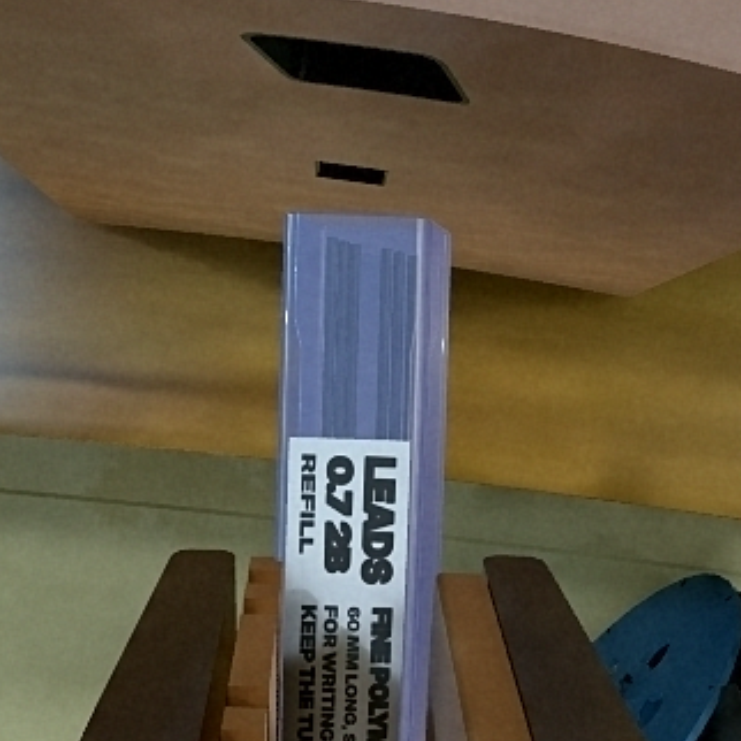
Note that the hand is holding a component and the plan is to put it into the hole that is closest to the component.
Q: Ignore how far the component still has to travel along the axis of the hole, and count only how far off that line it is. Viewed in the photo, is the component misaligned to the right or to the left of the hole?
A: Right

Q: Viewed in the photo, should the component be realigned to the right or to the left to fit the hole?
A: Left

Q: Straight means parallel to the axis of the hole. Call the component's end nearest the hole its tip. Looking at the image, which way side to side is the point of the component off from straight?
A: Left

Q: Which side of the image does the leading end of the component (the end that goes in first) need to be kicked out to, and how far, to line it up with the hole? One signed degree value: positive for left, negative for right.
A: -6°

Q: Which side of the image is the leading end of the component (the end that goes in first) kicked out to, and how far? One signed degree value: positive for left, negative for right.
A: 6°

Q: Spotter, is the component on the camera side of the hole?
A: No

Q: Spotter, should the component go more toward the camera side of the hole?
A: Yes

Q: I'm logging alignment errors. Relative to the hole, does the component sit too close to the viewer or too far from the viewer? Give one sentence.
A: It sits too far from the viewer.
